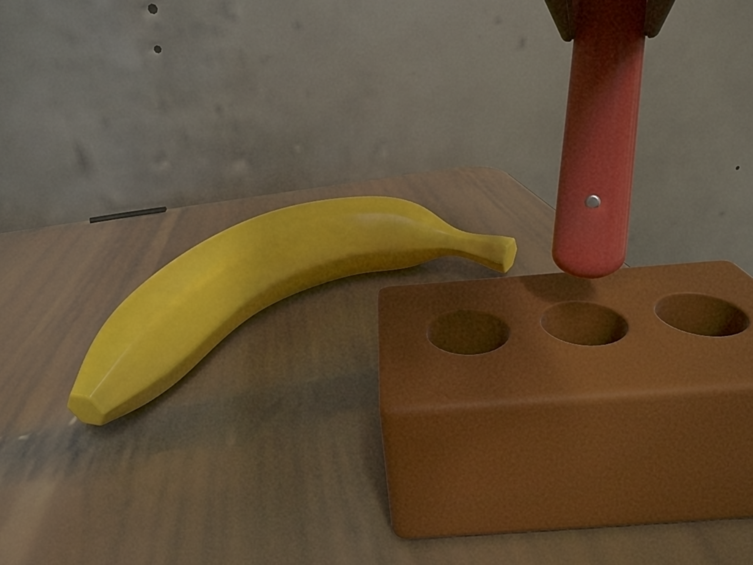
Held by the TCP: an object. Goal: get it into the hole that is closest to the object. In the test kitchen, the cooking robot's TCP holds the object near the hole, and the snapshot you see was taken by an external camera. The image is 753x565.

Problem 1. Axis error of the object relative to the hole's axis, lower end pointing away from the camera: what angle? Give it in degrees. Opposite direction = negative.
-19.5

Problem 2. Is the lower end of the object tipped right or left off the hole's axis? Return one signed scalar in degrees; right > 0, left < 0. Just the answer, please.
-0.8

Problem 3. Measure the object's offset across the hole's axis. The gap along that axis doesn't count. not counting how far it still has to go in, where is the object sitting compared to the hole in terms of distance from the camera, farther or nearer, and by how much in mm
farther, 4.7 mm

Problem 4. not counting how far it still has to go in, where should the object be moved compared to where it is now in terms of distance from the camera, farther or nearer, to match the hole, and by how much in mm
nearer, 4.7 mm

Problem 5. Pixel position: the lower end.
(585, 277)

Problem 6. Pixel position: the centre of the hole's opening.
(583, 321)

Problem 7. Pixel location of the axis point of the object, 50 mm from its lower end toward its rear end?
(606, 59)

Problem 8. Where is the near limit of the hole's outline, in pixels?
(581, 345)

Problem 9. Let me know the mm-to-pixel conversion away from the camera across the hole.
2.2

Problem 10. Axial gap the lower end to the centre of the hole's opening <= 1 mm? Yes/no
no

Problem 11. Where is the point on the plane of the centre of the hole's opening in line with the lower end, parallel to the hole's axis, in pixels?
(582, 312)

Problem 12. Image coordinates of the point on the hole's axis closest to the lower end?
(586, 286)
